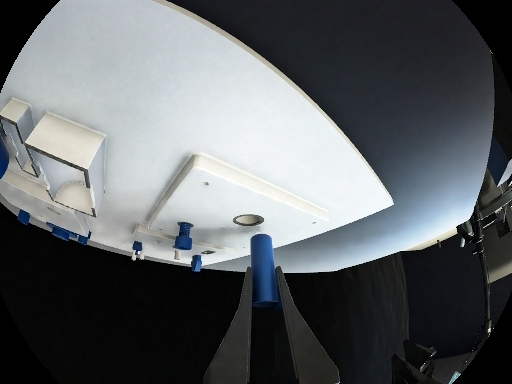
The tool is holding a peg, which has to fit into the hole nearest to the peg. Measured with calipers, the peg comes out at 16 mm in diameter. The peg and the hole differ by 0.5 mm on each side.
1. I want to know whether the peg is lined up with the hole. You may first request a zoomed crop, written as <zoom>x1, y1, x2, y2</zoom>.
<zoom>180, 190, 330, 340</zoom>
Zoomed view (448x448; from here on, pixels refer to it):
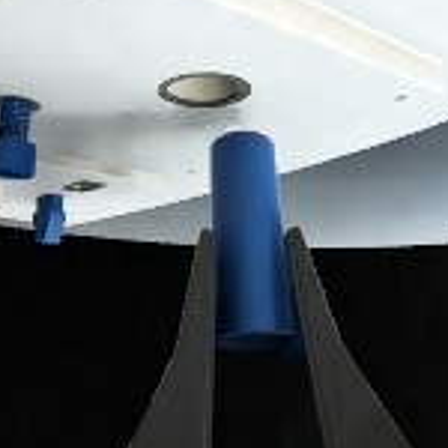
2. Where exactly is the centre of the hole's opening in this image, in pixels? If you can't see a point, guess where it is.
[204, 91]
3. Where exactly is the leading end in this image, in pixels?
[242, 147]
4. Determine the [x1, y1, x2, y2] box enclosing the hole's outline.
[167, 76, 241, 104]
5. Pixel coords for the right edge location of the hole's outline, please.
[242, 90]
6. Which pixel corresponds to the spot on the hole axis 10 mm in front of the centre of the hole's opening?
[205, 132]
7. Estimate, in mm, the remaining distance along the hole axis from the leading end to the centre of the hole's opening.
10 mm
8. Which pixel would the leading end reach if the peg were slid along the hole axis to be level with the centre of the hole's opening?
[240, 110]
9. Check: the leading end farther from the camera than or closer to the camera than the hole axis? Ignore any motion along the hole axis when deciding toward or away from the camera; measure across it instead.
farther
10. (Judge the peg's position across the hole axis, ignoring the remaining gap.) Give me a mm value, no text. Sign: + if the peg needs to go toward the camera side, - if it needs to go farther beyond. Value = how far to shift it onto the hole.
14
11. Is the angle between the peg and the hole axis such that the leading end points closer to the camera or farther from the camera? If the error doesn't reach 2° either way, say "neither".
farther
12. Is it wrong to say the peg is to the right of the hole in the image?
No
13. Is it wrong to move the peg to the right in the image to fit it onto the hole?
Yes
